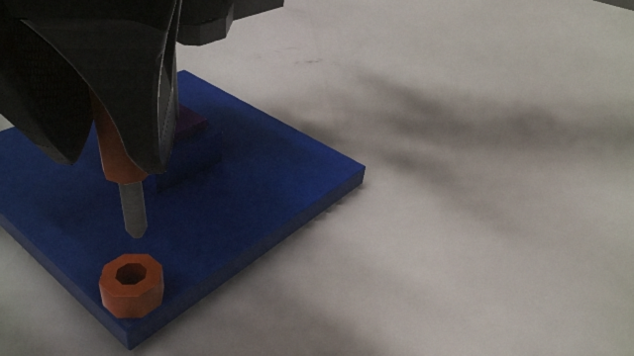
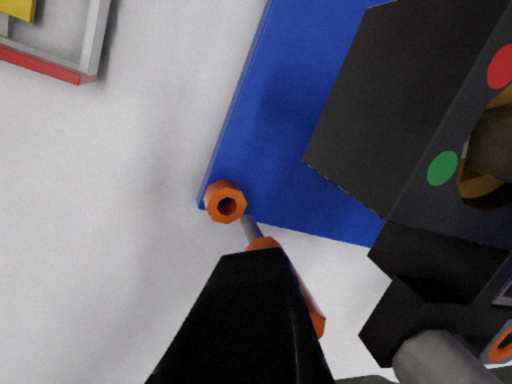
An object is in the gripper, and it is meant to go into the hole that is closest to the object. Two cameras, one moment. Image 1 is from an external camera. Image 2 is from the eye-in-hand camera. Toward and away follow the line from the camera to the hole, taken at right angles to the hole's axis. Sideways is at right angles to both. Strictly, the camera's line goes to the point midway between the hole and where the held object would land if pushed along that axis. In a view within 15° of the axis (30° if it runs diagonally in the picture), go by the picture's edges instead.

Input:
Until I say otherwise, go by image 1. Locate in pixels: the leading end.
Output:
(137, 235)

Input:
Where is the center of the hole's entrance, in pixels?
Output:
(131, 273)

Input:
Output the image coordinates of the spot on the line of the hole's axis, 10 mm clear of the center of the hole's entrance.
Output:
(128, 253)

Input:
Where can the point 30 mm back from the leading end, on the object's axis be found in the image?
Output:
(127, 165)

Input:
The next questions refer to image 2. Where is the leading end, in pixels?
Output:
(245, 217)

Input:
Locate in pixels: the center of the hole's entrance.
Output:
(227, 206)

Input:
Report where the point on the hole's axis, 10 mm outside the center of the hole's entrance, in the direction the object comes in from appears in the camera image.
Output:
(231, 215)

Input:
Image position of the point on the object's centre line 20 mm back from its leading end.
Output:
(256, 240)

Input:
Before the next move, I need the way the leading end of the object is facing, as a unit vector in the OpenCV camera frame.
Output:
[-0.27, -0.39, 0.88]

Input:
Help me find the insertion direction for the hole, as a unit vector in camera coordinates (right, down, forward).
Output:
[-0.29, -0.40, 0.87]

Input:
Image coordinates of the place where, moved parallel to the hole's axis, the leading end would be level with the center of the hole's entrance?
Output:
(238, 205)

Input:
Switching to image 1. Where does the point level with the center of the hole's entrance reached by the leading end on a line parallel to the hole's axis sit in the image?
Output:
(140, 262)

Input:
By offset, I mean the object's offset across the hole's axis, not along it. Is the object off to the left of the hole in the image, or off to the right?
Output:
It's off to the right.

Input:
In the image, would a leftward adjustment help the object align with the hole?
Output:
Yes

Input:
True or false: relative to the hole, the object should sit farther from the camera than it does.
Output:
False

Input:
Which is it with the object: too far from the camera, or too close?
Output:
Too far from the camera, 4.8 mm.

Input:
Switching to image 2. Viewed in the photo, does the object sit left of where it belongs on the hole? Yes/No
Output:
No

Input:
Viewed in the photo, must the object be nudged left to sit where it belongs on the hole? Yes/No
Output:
Yes
